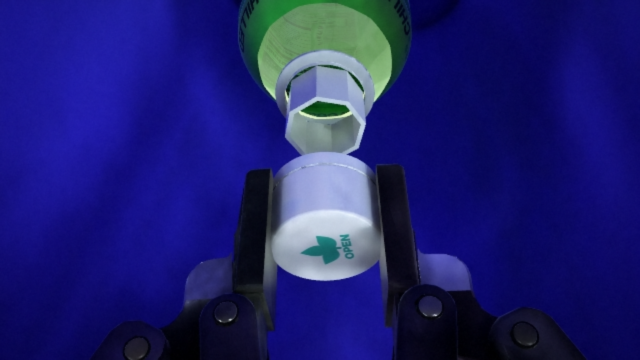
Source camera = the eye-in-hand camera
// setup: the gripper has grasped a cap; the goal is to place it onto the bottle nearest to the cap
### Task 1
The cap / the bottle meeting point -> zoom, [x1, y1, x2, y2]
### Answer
[150, 40, 430, 320]
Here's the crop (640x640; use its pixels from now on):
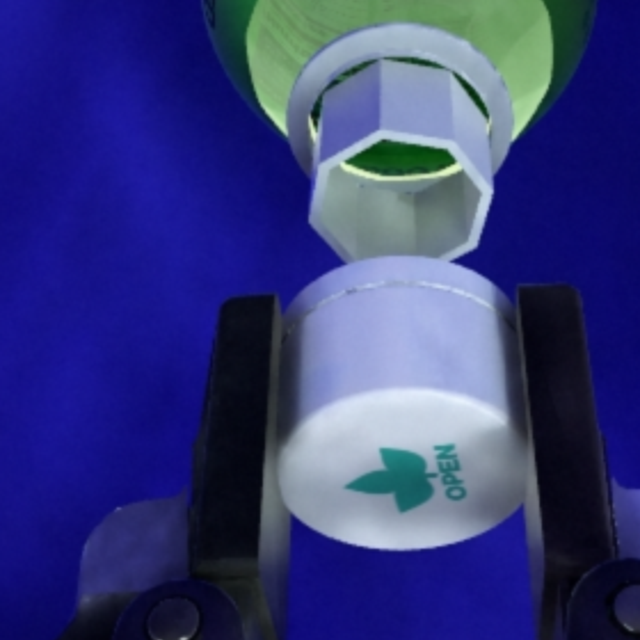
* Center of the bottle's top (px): [400, 206]
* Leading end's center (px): [400, 341]
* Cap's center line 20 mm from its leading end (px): [405, 474]
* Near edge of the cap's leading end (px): [399, 252]
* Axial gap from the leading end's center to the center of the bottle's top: 21.2 mm
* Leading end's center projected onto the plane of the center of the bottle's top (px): [399, 232]
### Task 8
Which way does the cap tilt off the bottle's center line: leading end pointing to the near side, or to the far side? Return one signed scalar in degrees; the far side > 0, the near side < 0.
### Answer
-4.6
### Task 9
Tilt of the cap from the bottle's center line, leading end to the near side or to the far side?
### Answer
Near side
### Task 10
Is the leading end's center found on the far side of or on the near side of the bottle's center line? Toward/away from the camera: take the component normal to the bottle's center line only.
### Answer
Far side
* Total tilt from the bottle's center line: 4.8°
